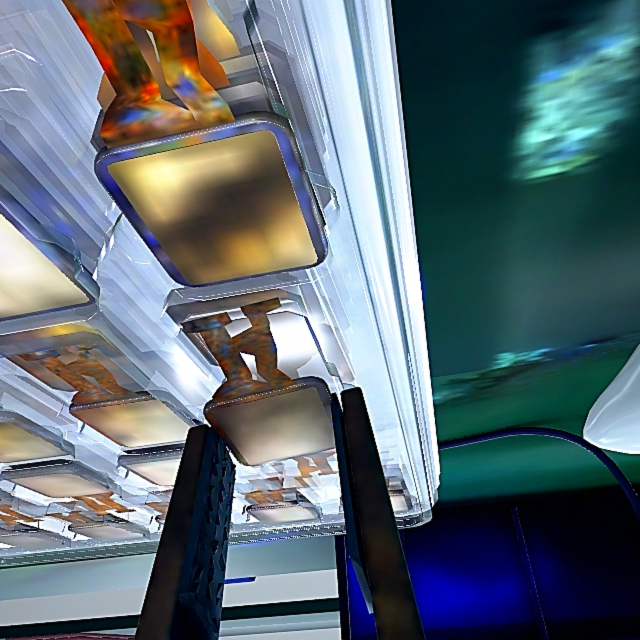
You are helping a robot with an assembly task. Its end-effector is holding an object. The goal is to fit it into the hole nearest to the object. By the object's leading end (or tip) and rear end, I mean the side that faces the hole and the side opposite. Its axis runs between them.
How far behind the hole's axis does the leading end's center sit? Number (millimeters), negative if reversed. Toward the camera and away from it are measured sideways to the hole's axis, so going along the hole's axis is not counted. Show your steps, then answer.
Leading end at [279, 421], hole at [278, 387]
Gap along the axis ≈ 8.5 mm
Pushed straight in, it lands at [278, 394]
Its miss has a component of 7.1 px away from the viewer
Scale that way ≈ 1.45 px/mm
Offset = 7.1 / 1.45 = 4.9 mm
So: +4.9
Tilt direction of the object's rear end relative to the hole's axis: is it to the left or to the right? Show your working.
Leading end at [279, 421]
10 mm back along its center line: [281, 452]
If it were straight, that would be at [279, 455]
The difference has a component of 2.4 px to the right
At about 3.61 px/mm, that's 2.4 / 3.61 = 0.7 mm
Its rear end leans asin(0.7 / 10) = 4° that way, so its leading end points to the left
So: right
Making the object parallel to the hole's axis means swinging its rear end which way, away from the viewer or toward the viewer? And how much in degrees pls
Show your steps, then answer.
If it were straight, the object would be seen about 68° from end-on
It's seen about 59° from end-on
Its rear end leans 68 - 59 = 9° toward the viewer, so its leading end points away from the viewer
So: 9 degrees away
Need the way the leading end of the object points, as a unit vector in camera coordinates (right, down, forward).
[-0.13, -0.74, 0.66]
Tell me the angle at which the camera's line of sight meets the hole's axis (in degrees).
65
